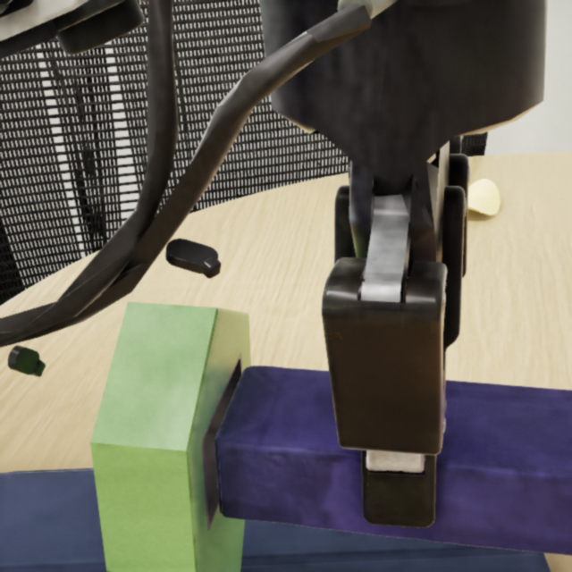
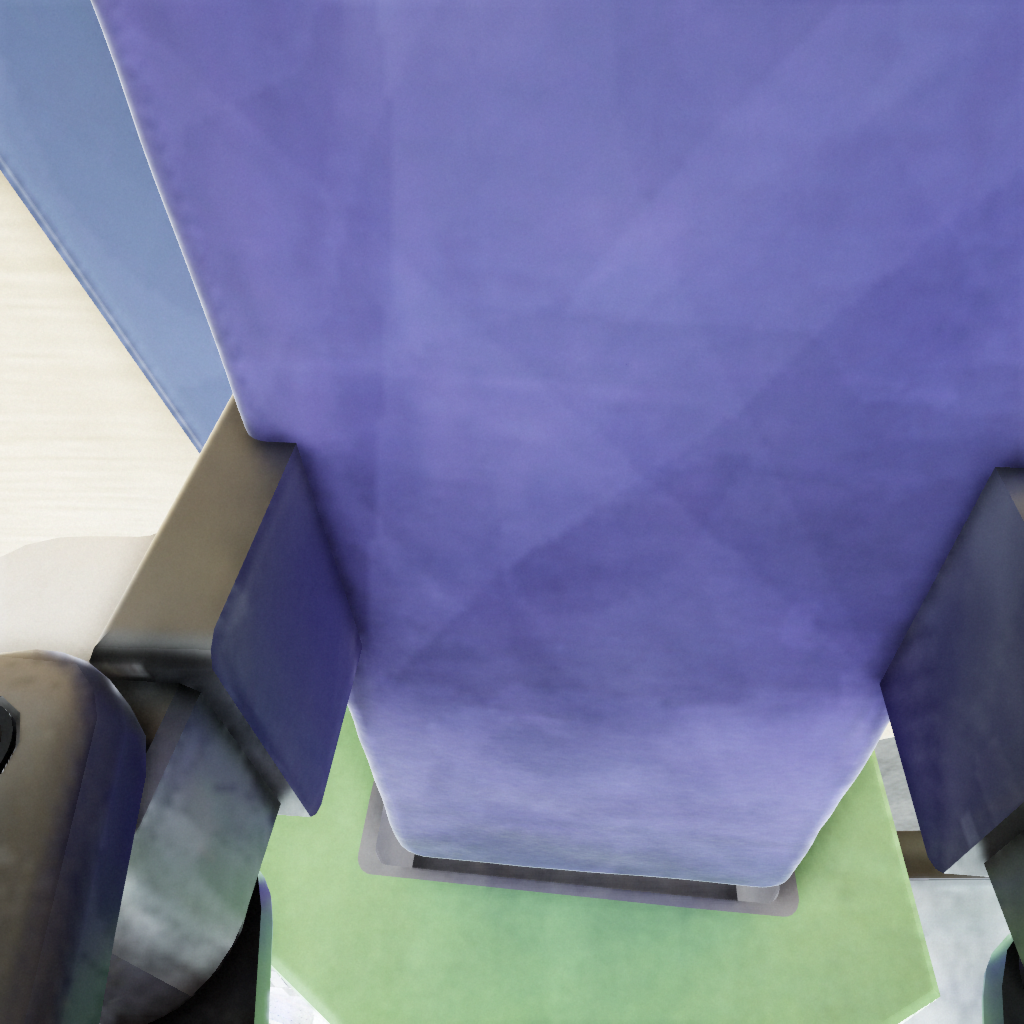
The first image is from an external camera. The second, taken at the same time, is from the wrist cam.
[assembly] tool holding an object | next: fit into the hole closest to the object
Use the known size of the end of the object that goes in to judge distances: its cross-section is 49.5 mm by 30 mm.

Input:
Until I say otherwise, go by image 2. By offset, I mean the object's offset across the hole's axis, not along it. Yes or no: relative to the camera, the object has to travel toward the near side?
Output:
No

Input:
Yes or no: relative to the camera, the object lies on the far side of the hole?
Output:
No

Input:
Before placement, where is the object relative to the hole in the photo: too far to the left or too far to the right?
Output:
It's too far to the right.

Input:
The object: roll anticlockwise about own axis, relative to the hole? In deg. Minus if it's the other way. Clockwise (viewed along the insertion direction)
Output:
0.3

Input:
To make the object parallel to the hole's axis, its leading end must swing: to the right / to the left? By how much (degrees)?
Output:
0.6 degrees right

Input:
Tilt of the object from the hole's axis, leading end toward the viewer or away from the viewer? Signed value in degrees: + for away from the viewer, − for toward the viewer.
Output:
0.1

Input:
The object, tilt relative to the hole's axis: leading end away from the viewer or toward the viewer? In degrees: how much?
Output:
0.1 degrees away
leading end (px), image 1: [229, 437]
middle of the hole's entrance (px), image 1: [225, 437]
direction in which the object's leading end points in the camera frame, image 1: [-0.98, -0.07, 0.18]
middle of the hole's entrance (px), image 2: [574, 762]
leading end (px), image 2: [589, 767]
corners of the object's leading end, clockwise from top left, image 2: [447, 669], [741, 688], [770, 893], [411, 860]
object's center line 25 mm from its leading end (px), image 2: [597, 666]
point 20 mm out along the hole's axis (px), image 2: [576, 686]
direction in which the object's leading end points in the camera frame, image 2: [0.04, 0.72, 0.70]
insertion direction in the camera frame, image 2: [0.05, 0.72, 0.69]
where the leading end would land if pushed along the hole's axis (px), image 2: [589, 774]
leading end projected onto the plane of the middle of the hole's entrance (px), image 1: [223, 436]
